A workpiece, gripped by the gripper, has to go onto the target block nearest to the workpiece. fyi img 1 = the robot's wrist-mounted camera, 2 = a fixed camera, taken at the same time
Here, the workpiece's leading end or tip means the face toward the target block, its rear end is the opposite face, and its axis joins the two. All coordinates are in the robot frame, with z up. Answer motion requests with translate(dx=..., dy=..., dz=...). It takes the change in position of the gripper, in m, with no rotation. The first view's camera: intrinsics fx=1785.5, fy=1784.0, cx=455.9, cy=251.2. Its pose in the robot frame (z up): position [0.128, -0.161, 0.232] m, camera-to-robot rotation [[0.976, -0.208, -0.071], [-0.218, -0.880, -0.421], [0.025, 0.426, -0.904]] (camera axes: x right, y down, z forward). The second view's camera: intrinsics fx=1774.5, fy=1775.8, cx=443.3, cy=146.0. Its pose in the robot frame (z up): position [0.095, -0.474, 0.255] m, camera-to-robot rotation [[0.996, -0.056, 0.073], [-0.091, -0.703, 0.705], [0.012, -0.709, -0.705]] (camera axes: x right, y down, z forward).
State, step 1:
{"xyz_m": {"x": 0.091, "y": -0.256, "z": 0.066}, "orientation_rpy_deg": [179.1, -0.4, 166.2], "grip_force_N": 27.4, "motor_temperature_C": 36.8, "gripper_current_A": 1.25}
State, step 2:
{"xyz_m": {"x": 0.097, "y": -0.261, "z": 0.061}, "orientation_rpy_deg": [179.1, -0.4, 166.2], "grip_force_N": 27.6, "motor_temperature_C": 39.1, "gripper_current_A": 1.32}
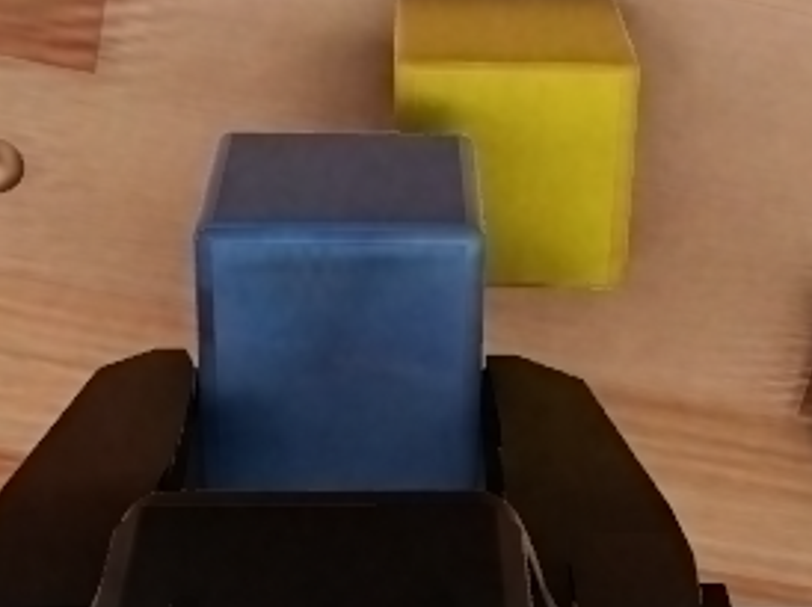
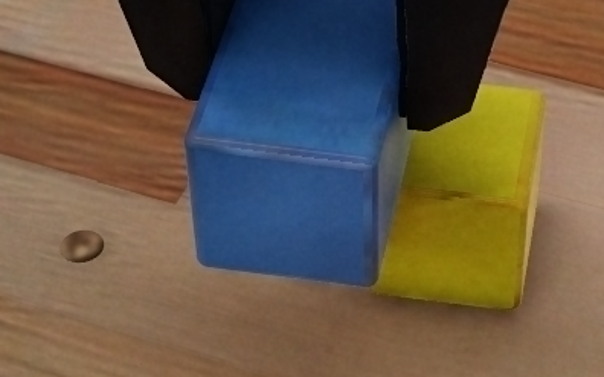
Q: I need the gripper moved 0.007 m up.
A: translate(dx=0.000, dy=0.000, dz=0.007)
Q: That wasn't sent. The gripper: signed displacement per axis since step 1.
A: {"x": 0.006, "y": -0.005, "z": -0.005}
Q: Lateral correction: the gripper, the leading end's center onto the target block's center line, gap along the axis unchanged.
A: translate(dx=0.024, dy=0.014, dz=0.000)
